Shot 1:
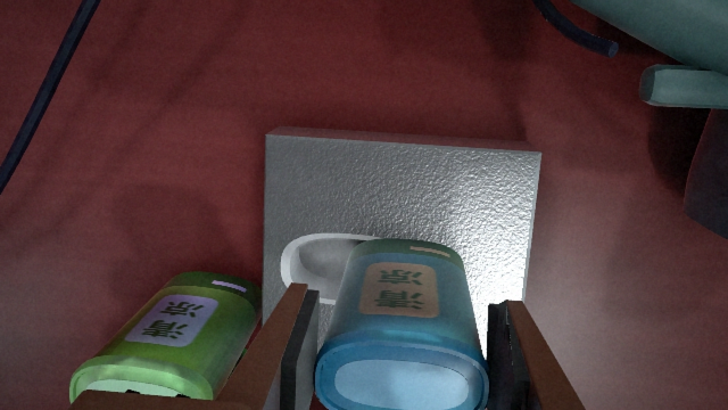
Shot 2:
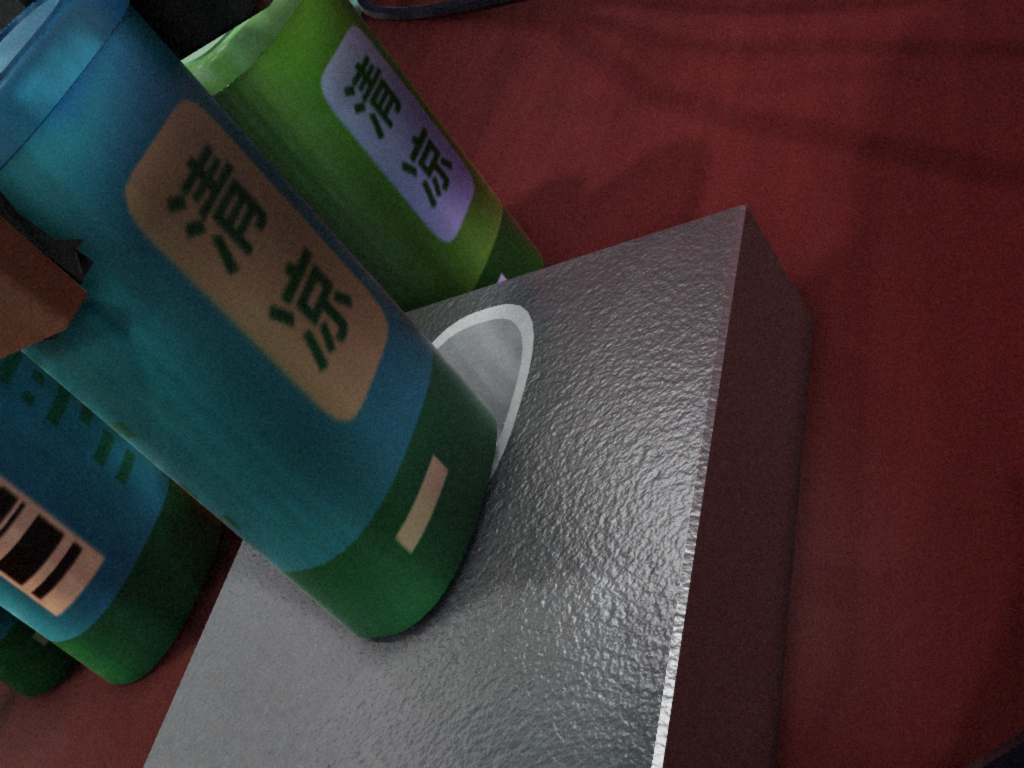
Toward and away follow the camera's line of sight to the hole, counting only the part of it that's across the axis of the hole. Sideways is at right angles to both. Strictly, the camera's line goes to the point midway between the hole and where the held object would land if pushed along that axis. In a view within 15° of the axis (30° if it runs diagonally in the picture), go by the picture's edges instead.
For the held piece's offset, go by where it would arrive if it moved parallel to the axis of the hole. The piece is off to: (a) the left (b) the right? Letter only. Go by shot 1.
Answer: b

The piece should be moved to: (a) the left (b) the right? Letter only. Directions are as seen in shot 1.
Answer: a

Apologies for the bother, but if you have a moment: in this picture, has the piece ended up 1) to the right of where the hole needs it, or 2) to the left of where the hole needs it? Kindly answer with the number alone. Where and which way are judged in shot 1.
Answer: 1

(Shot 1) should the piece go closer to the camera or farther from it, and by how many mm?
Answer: farther from the camera, 4.4 mm

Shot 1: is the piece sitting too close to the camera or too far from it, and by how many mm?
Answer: too close to the camera, 4.4 mm
